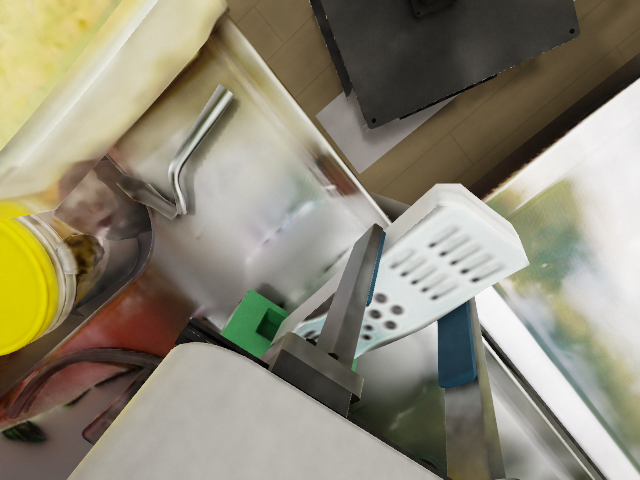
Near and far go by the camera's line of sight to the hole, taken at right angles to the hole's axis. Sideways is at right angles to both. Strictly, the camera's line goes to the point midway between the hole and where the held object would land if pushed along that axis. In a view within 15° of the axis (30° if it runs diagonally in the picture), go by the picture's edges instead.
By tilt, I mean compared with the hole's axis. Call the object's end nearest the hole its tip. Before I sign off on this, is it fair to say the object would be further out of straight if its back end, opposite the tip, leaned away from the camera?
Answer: Yes
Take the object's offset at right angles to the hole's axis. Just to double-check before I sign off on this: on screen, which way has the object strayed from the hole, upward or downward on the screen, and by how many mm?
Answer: Downward, 17 mm
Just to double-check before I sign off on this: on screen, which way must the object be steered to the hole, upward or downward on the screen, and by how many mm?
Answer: Upward, 17 mm
